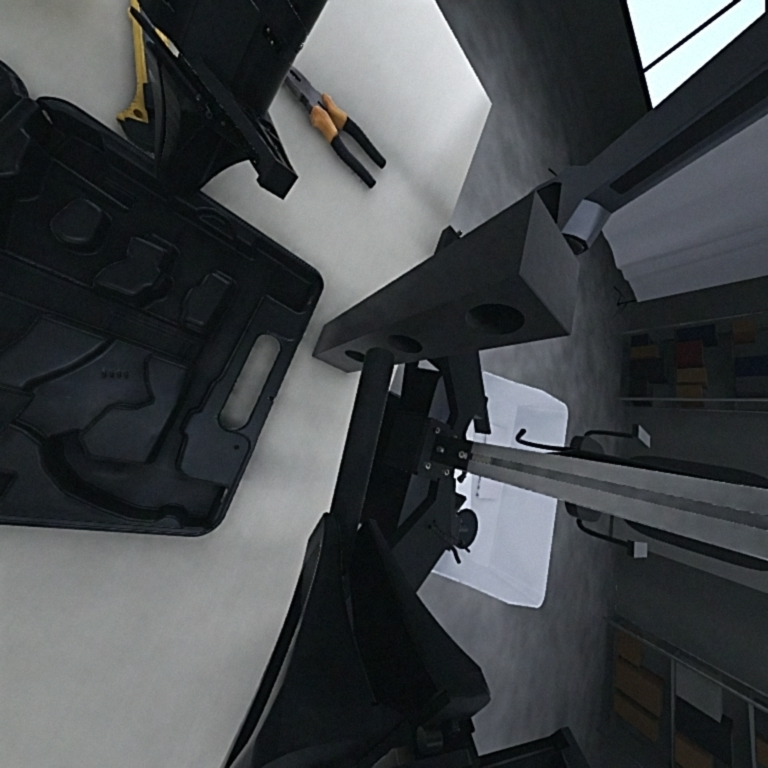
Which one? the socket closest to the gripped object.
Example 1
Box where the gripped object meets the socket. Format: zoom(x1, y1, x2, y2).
zoom(310, 310, 460, 460)
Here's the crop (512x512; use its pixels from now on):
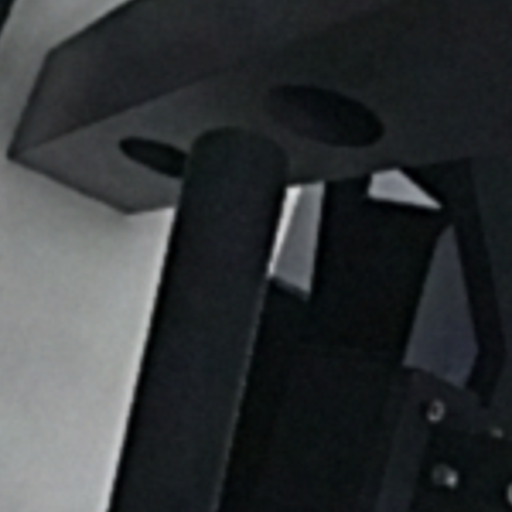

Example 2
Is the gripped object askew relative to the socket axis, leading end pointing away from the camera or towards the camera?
Away

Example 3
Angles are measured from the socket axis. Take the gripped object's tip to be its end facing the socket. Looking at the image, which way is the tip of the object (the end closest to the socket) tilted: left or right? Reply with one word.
left

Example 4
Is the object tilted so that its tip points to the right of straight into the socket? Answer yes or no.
no
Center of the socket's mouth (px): [322, 118]
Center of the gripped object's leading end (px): [241, 154]
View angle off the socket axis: 66 degrees
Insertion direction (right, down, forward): [0.29, -0.92, 0.24]
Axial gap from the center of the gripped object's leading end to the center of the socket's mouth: 13 mm
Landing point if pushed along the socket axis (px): [259, 100]
